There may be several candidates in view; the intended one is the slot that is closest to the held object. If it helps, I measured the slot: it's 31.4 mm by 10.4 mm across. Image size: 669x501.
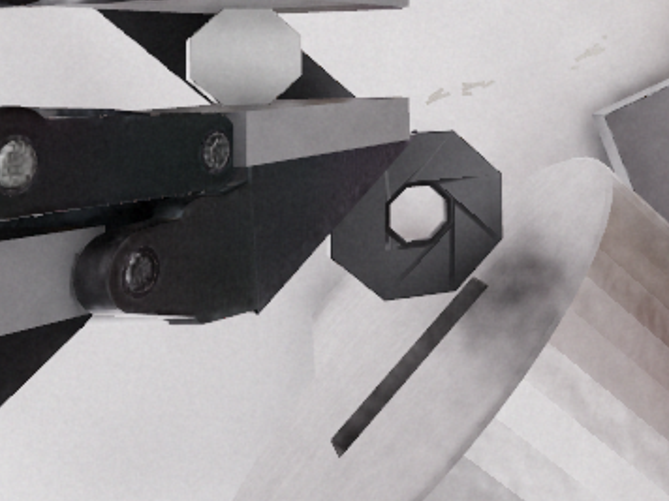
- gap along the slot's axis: 2.1 mm
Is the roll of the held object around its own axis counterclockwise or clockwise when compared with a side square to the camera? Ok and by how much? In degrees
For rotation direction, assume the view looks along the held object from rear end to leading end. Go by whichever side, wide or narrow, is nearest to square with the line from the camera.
counterclockwise, 2.7°
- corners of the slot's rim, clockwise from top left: [473, 275], [489, 285], [339, 458], [329, 439]
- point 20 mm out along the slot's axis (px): [310, 284]
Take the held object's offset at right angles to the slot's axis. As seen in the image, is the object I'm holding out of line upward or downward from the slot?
upward
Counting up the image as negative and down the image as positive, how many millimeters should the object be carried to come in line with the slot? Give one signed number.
+17.4 mm
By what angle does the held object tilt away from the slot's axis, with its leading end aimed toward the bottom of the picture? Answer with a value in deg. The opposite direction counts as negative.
0.4
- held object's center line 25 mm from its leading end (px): [359, 163]
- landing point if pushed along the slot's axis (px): [485, 270]
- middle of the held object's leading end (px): [476, 262]
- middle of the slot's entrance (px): [410, 361]
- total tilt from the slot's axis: 0.4°
